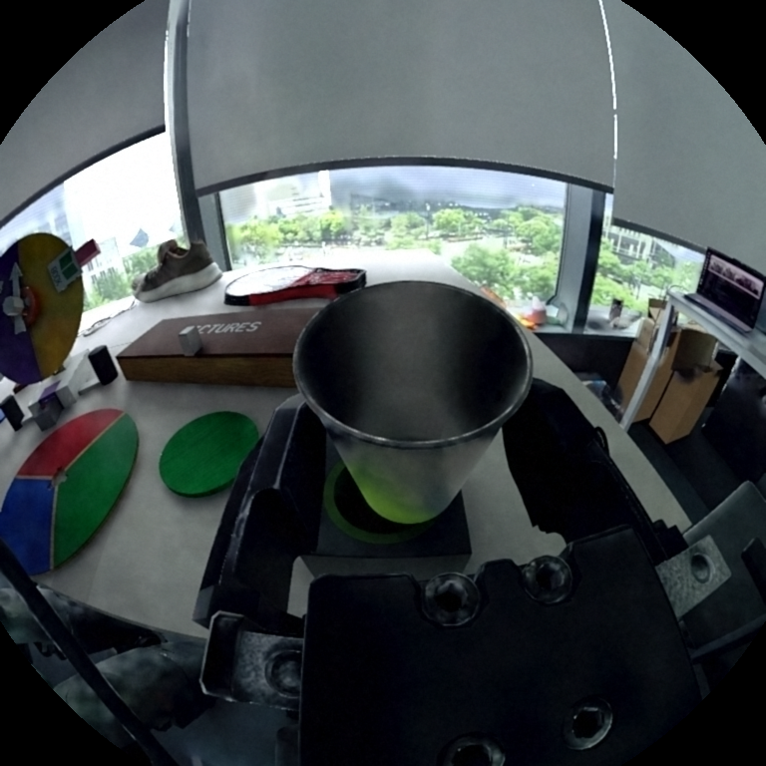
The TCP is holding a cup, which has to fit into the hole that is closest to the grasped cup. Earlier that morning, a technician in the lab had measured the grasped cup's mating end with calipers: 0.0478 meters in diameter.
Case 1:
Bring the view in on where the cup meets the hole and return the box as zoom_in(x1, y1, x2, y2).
zoom_in(190, 250, 560, 620)
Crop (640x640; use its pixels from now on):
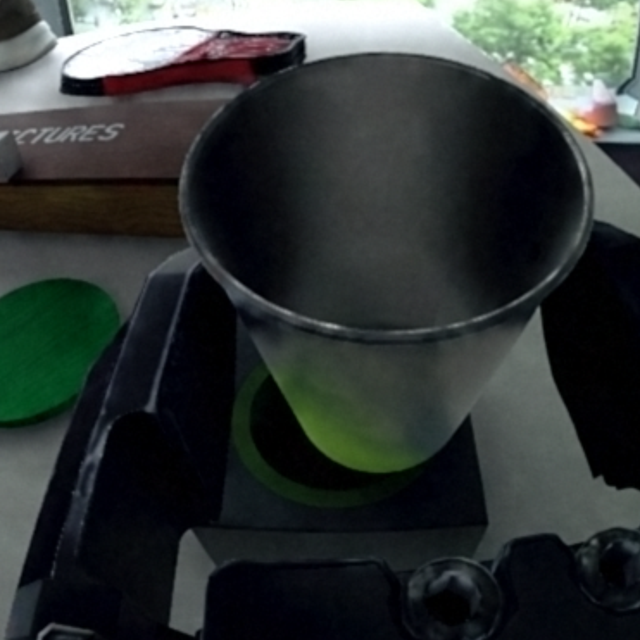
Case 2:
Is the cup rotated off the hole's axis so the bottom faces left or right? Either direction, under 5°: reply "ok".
ok
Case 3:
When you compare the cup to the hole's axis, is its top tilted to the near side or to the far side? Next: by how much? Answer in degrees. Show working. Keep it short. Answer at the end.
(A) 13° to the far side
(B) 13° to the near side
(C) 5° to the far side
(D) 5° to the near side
If it were straight, the cup would be seen about 37° from end-on
It's seen about 24° from end-on
Its top leans 37 - 24 = 13° to the near side, so its bottom points to the far side
So: B
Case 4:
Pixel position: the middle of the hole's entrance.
(337, 411)
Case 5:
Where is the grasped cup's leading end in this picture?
(379, 394)
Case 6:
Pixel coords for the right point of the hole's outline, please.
(426, 408)
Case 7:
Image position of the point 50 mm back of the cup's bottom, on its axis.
(384, 285)
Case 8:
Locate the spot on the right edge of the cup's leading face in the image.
(462, 390)
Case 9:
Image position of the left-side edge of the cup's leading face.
(296, 395)
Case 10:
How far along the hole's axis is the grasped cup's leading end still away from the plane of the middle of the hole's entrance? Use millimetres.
7.4 mm
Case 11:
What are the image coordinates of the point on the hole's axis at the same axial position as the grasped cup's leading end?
(336, 396)
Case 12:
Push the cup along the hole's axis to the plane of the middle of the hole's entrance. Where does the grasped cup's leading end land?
(379, 410)
